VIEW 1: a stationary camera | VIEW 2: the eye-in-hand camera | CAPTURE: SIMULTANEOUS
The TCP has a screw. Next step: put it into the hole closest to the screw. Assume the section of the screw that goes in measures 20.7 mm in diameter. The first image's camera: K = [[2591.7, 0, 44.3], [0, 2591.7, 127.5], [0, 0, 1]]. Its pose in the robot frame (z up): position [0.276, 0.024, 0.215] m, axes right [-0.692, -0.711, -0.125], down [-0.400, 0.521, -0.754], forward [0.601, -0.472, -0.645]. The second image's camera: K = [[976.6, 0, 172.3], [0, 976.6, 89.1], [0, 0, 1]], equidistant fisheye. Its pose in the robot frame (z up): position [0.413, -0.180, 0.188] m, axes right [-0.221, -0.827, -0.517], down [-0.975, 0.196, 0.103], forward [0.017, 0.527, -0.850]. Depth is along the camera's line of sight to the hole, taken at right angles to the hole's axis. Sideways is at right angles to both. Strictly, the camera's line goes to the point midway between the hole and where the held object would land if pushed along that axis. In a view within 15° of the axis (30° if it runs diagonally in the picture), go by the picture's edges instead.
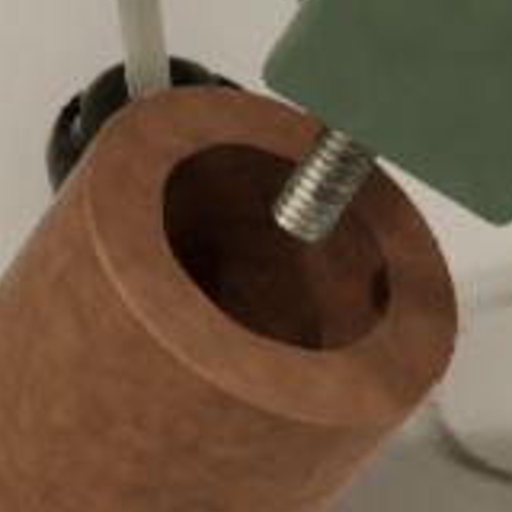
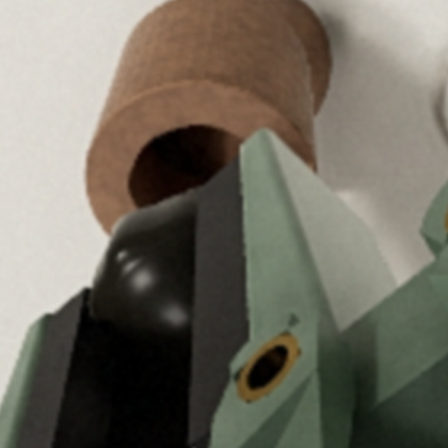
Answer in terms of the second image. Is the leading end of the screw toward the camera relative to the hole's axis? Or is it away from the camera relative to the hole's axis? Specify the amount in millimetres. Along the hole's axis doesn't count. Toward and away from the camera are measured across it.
Away, 0.1 mm

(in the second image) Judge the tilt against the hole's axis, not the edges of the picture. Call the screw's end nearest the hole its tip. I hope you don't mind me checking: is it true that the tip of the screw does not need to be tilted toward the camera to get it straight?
No

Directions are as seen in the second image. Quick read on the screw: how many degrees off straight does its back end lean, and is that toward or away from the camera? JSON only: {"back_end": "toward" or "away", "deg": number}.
{"back_end": "toward", "deg": 7}

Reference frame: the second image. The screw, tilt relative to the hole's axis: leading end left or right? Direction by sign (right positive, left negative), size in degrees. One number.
-1
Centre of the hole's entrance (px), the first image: (277, 244)
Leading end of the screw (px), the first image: (301, 218)
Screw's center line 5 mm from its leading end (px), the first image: (326, 179)
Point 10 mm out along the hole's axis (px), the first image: (329, 176)
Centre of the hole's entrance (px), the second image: (200, 188)
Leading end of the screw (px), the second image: (199, 202)
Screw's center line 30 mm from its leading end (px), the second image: (190, 302)
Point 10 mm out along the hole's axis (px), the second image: (195, 222)
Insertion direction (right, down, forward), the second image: [0.09, -0.45, 0.89]
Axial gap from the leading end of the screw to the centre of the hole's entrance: 4.1 mm
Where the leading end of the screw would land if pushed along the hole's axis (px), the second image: (201, 189)
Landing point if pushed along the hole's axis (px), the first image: (280, 245)
